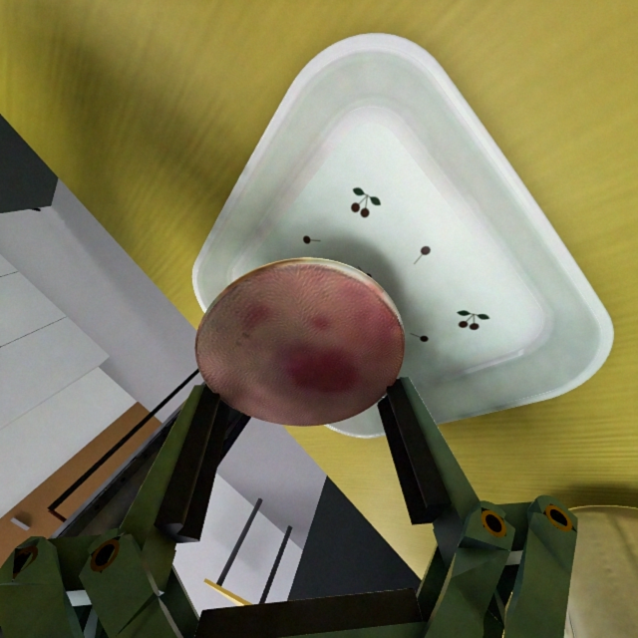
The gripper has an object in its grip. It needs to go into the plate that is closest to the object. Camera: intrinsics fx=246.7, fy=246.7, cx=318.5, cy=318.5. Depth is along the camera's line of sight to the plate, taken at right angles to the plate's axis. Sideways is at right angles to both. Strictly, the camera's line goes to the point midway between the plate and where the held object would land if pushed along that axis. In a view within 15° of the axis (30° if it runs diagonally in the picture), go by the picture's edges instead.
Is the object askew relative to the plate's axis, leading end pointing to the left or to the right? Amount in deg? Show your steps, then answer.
Leading end at [305, 357]
10 mm back along its center line: [305, 374]
If it were straight, that would be at [295, 374]
The difference has a component of 9.5 px to the right
At about 2.54 px/mm, that's 9.5 / 2.54 = 3.7 mm
Its tail end leans asin(3.7 / 10) = 22° that way, so its leading end points to the left
Answer: Left, 22 deg

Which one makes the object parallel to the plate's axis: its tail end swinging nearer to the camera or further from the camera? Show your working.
Leading end at [305, 357]
10 mm back along its center line: [305, 374]
If it were straight, that would be at [295, 374]
The difference has a component of 3.0 px nearer to the camera
At about 1.59 px/mm, that's 3.0 / 1.59 = 1.9 mm
Its tail end leans asin(1.9 / 10) = 11° that way, so its leading end points further from the camera
Answer: Further

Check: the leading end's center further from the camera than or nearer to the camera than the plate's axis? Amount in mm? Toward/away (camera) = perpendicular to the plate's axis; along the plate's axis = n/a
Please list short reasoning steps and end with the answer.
Leading end at [305, 357], plate at [348, 322]
Gap along the axis ≈ 24.6 mm
Pushed straight in, it lands at [324, 325]
Its miss has a component of 14.2 px further from the camera
Scale that way ≈ 1.6 px/mm
Offset = 14.2 / 1.6 = 8.9 mm
Answer: Further, 8.9 mm

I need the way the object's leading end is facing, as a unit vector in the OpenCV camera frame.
[-0.07, -0.53, 0.85]

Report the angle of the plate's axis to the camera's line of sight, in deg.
37 deg

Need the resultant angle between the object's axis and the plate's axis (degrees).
25 deg
